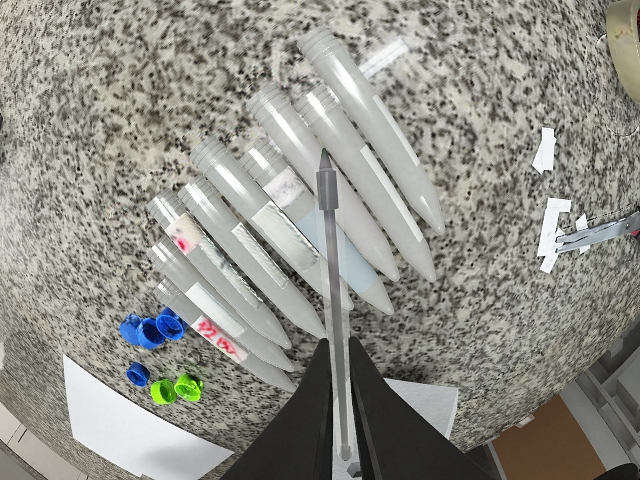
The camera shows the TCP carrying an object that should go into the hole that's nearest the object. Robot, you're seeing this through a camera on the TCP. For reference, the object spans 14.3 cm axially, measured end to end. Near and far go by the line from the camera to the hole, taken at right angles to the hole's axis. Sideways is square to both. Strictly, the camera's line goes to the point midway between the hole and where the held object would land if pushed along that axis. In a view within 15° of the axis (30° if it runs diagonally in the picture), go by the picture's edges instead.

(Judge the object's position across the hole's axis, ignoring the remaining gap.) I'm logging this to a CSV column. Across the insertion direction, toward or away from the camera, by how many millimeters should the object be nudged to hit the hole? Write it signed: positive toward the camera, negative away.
4
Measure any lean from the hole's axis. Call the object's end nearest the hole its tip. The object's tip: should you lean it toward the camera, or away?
away
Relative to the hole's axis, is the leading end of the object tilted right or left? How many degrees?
Left, 12.5 deg
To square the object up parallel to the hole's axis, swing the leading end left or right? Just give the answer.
Right
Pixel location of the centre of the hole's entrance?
(356, 469)
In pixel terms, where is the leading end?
(345, 456)
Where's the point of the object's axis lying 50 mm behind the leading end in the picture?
(342, 394)
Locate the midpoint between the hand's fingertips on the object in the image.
(339, 348)
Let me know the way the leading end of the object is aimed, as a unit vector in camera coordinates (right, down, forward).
[0.08, 0.96, 0.27]
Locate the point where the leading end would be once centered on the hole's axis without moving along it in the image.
(351, 460)
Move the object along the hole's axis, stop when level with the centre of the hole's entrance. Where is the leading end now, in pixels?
(351, 465)
